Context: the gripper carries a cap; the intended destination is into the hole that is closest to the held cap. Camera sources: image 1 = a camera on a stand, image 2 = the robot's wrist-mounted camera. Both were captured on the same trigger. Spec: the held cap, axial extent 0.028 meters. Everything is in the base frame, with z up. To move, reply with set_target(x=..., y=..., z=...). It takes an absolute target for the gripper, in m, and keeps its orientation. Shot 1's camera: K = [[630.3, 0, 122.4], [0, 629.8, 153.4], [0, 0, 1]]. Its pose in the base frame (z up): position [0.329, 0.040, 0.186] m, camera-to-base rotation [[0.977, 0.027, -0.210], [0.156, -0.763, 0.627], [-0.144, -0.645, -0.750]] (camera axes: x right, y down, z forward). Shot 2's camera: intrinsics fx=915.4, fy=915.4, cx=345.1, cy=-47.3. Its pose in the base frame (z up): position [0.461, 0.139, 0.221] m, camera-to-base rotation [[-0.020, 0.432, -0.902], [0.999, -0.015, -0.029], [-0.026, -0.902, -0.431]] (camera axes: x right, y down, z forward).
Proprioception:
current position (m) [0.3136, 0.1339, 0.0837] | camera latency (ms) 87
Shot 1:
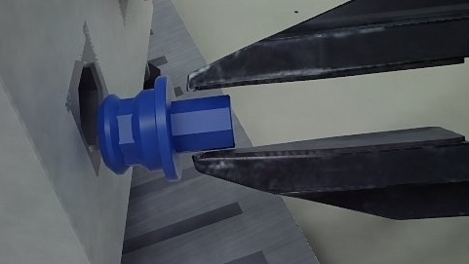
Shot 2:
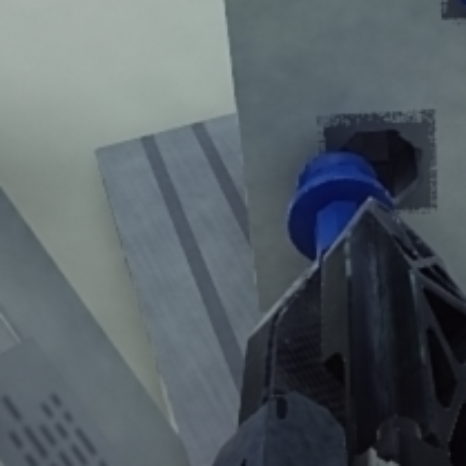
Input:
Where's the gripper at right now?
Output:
[0.3136, 0.1339, 0.0837]

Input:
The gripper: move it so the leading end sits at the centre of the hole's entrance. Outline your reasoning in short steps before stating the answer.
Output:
Now at [0.3136, 0.1339, 0.0837]
Move by [-0.0052, 0.0097, -0.0005]
x: 0.3136 - 0.0052 = 0.3084
y: 0.1339 + 0.0097 = 0.1436
z: 0.0837 - 0.0005 = 0.0832
So: set_target(x=0.3084, y=0.1436, z=0.0832)
